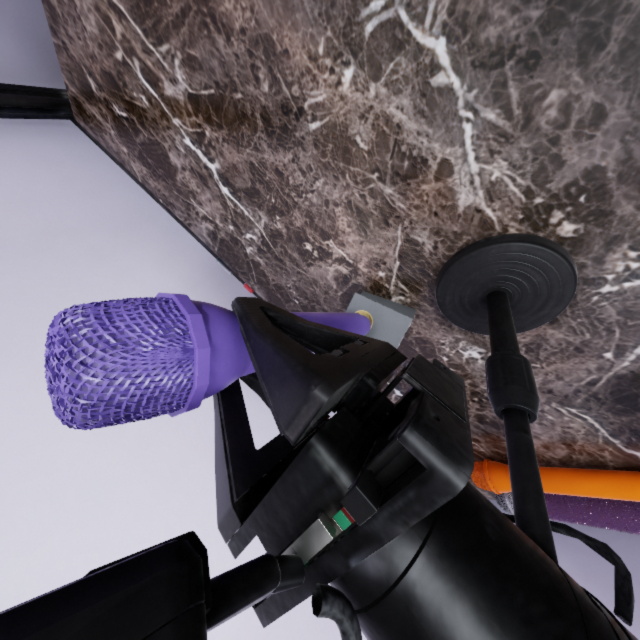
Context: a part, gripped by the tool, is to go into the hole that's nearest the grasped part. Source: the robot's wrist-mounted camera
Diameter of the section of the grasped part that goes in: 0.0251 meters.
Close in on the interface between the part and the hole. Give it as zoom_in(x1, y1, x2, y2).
zoom_in(310, 290, 410, 390)
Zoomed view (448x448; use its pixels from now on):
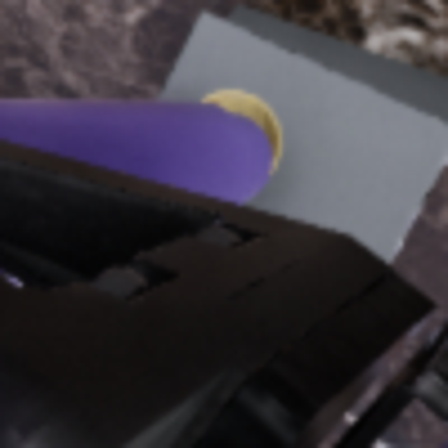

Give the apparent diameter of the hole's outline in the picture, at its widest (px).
96

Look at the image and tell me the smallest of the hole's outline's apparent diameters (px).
94

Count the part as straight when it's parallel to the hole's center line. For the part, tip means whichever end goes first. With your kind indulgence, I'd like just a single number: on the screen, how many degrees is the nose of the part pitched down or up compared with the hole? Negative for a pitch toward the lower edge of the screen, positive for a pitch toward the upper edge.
+6°

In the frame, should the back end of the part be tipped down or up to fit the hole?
up

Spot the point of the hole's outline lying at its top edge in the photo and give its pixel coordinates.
[228, 95]

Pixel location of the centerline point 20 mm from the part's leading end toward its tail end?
[199, 162]

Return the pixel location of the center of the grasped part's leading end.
[230, 157]

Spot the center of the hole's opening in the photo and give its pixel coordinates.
[229, 142]

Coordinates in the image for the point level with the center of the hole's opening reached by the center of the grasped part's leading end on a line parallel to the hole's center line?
[235, 159]

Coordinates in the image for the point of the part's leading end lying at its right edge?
[274, 157]

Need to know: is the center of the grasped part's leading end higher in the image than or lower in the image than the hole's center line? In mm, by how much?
4.6 mm lower

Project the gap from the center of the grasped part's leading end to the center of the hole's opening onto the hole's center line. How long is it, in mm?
Unclear when looking along the axis: probably 0 to 14 mm. A look from the side would settle it.

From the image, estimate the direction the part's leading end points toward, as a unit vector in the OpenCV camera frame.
[0.55, -0.04, 0.83]

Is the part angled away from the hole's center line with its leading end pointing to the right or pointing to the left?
right

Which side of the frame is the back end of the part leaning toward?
Left
